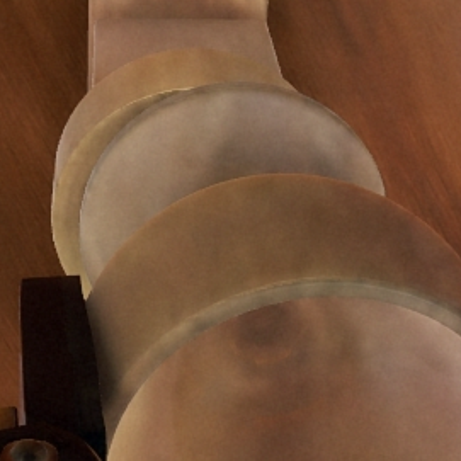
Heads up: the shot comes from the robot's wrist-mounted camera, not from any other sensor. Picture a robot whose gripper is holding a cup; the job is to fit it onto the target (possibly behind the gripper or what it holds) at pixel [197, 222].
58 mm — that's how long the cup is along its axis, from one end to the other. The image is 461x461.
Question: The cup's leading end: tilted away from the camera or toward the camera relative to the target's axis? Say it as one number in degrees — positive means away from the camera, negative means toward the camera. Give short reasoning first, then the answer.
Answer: If it were straight, the cup would be seen about 29° from end-on
It's seen about 29° from end-on
Its tail end leans 29 - 29 = 0°
=> 0
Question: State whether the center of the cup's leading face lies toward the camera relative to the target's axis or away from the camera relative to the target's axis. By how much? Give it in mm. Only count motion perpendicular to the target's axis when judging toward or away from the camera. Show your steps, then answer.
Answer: Leading end at (230, 218), target at (197, 222)
Gap along the axis ≈ 1.7 mm
Pushed straight on, it lands at (229, 212)
Its miss has a component of 5.5 px toward the camera
Scale that way ≈ 6.39 px/mm
Offset = 5.5 / 6.39 = 0.9 mm
=> toward, 0.9 mm
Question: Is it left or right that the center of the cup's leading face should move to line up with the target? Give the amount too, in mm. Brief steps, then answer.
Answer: Leading end at (230, 218), target at (197, 222)
Gap along the axis ≈ 1.7 mm
Pushed straight on, it lands at (229, 212)
Its miss has a component of 32.8 px right
Scale that way ≈ 7.25 px/mm
Offset = 32.8 / 7.25 = 4.5 mm
=> left, 4.5 mm
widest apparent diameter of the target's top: 294 px
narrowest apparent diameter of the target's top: 258 px
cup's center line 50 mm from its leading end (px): (301, 438)
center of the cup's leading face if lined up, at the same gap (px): (198, 228)
